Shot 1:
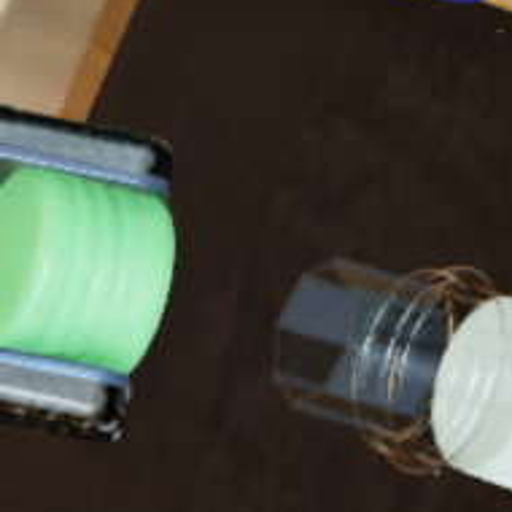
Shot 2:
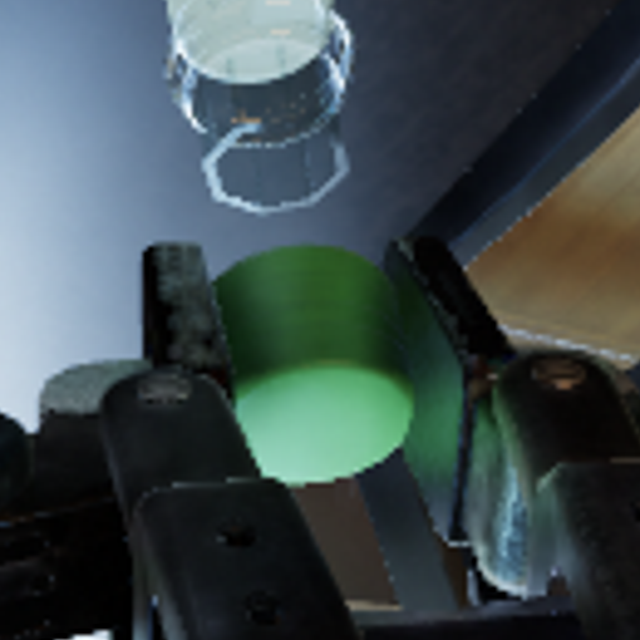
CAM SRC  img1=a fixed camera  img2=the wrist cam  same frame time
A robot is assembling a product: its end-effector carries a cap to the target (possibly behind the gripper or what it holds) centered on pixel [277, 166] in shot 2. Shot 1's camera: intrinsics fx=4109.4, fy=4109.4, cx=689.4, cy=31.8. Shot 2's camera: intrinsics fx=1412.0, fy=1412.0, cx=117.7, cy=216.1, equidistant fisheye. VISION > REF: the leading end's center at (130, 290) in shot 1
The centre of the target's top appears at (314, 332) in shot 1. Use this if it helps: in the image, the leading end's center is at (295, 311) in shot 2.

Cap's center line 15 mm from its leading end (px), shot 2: (310, 409)
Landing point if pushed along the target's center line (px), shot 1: (299, 341)
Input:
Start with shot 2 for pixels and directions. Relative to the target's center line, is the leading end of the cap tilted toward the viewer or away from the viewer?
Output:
Away
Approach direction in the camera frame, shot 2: [-0.05, -0.78, 0.62]
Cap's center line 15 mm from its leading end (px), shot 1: (22, 262)
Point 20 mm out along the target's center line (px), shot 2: (295, 286)
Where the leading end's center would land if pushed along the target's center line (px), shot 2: (270, 151)
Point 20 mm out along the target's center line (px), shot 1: (184, 293)
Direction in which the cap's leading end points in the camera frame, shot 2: [-0.04, -0.72, 0.70]
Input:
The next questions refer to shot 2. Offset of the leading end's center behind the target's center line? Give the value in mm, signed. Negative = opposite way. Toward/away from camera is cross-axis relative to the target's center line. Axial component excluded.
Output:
-3.3
